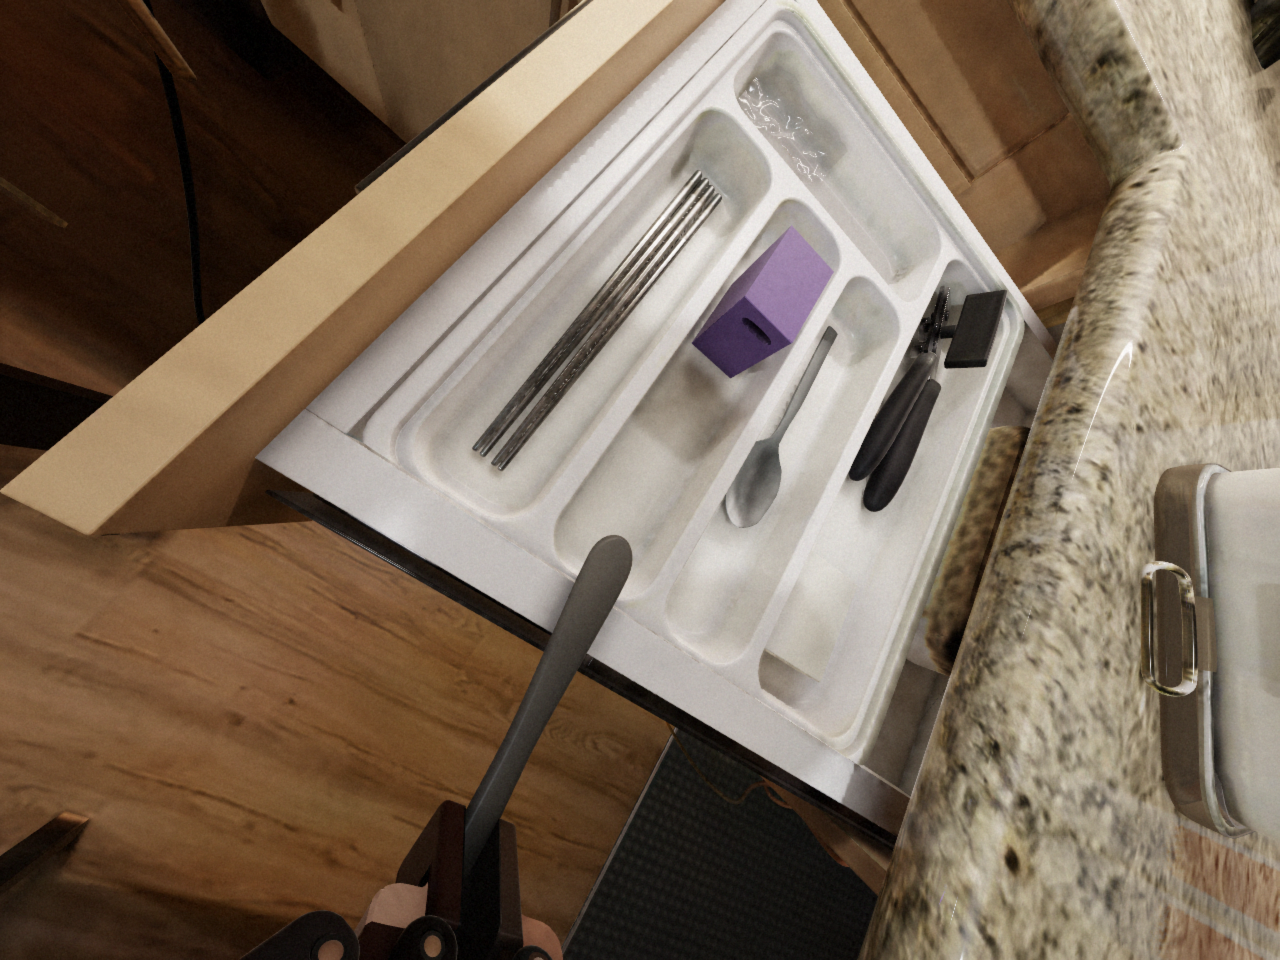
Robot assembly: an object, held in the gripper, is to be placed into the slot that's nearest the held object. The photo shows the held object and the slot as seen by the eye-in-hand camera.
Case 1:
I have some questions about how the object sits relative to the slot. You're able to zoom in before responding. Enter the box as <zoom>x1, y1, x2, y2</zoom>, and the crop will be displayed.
<zoom>500, 210, 1050, 760</zoom>
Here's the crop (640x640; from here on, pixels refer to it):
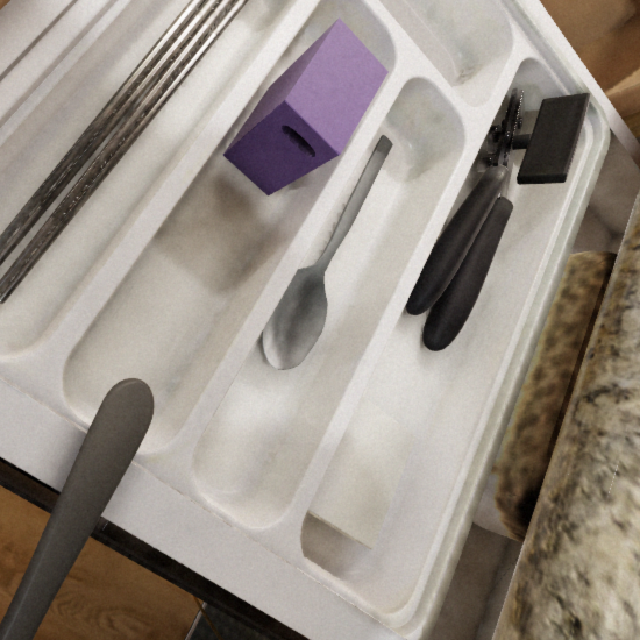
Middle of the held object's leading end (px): (143, 381)
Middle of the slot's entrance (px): (298, 141)
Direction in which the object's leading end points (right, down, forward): [0.42, -0.78, 0.46]
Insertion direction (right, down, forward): [0.52, -0.81, 0.26]
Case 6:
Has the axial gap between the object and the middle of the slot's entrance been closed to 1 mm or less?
No
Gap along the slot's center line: 131 mm
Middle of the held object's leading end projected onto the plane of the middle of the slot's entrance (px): (298, 134)
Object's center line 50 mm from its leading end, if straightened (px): (64, 506)
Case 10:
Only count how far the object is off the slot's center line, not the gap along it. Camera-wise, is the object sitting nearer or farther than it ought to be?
nearer
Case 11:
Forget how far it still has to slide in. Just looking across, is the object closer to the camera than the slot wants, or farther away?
closer
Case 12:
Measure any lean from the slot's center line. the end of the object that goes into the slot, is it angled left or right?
left
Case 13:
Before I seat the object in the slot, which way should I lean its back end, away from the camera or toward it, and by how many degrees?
Away from the camera, by 12.0 degrees.
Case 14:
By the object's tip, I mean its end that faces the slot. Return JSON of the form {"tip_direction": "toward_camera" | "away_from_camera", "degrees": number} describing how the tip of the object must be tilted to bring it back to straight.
{"tip_direction": "toward_camera", "degrees": 12.0}
